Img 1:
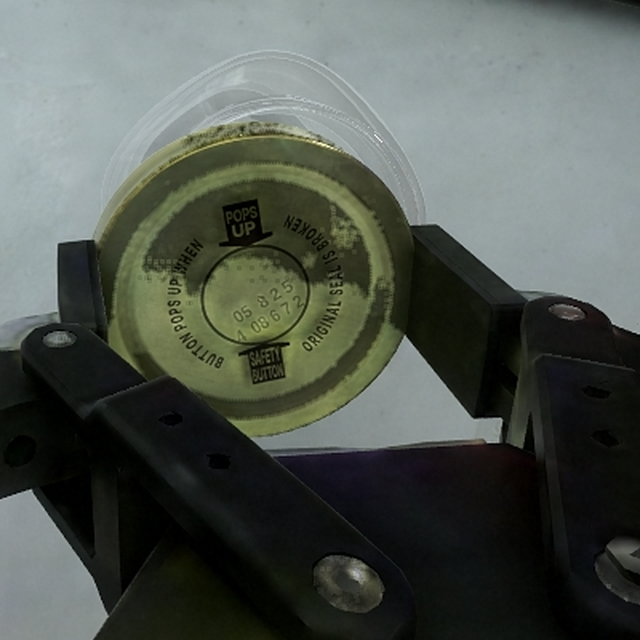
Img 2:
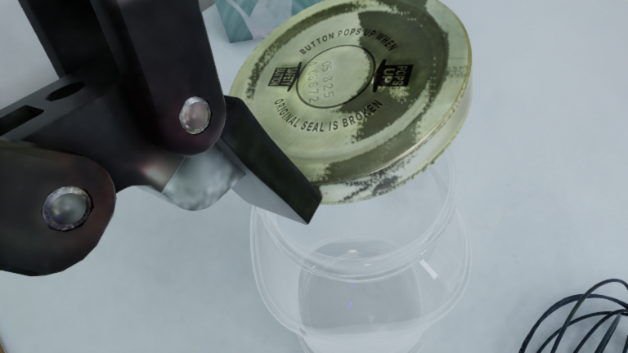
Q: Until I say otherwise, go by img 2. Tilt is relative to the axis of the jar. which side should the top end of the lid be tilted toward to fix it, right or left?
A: right
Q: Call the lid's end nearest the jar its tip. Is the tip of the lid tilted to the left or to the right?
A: The tip is tilted to the right.
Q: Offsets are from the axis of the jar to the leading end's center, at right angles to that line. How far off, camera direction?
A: 13 mm too far from the camera.
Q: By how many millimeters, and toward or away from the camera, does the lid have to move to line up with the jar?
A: 13 mm toward the camera.
